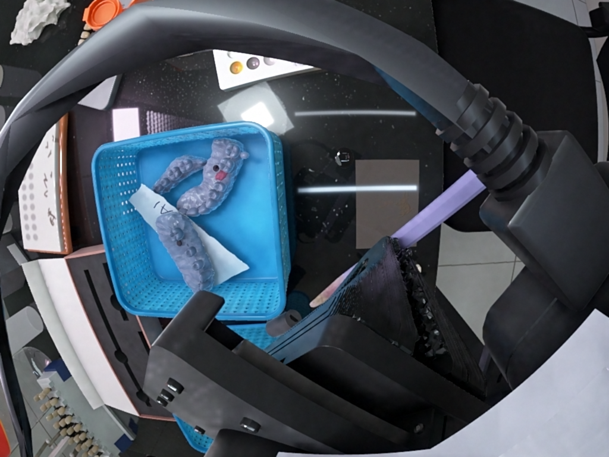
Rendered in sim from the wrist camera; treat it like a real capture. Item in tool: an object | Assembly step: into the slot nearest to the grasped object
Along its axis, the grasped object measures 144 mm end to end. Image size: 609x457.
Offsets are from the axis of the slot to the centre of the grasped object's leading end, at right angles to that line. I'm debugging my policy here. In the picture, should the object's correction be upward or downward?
Downward

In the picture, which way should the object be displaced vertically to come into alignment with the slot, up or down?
Down

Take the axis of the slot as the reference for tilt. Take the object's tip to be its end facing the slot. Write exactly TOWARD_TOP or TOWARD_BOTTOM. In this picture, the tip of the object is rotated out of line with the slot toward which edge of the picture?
TOWARD_BOTTOM

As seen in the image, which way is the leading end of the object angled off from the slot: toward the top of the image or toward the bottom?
bottom

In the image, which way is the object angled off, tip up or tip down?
Tip down

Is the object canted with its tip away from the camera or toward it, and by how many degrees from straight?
Tip away from the camera, 7°

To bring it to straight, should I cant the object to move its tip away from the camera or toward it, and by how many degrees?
Tip toward the camera, 7°
